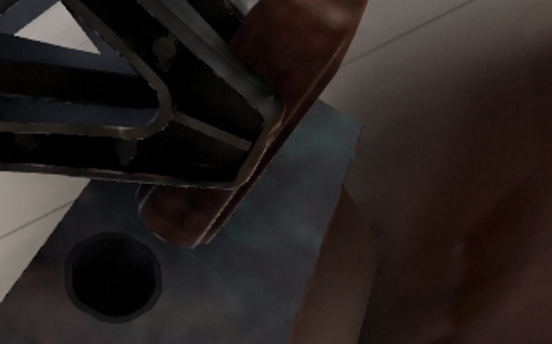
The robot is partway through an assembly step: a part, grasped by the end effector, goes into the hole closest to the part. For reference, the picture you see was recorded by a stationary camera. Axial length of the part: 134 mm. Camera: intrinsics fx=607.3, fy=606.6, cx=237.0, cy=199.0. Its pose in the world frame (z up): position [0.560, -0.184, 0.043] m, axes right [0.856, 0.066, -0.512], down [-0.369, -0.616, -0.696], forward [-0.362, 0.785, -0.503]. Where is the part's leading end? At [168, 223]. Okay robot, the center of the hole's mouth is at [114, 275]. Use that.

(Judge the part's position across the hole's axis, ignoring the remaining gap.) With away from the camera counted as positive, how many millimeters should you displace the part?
-4.5 mm

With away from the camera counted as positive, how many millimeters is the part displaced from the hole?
4.5 mm

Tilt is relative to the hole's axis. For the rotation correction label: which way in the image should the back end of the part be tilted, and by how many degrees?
Left, 5.6°

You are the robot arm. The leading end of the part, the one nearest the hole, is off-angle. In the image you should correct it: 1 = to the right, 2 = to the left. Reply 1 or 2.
1

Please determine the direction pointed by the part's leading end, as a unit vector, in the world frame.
[-0.88, -0.06, -0.47]

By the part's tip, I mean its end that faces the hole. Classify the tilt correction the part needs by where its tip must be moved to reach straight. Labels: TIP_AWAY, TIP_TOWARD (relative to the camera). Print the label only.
TIP_AWAY

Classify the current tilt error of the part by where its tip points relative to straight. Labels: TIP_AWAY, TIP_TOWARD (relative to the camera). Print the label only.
TIP_TOWARD

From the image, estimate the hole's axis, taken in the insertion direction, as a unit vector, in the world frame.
[-0.77, 0.27, -0.57]

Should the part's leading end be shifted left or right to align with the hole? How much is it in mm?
left, 4.2 mm

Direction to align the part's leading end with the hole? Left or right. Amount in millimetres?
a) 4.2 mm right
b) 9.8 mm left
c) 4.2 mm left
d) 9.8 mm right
c
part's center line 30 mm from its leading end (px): [269, 76]
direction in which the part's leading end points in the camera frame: [-0.52, 0.69, 0.51]
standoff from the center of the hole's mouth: 15.6 mm
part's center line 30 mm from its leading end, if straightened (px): [233, 104]
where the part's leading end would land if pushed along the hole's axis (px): [145, 265]
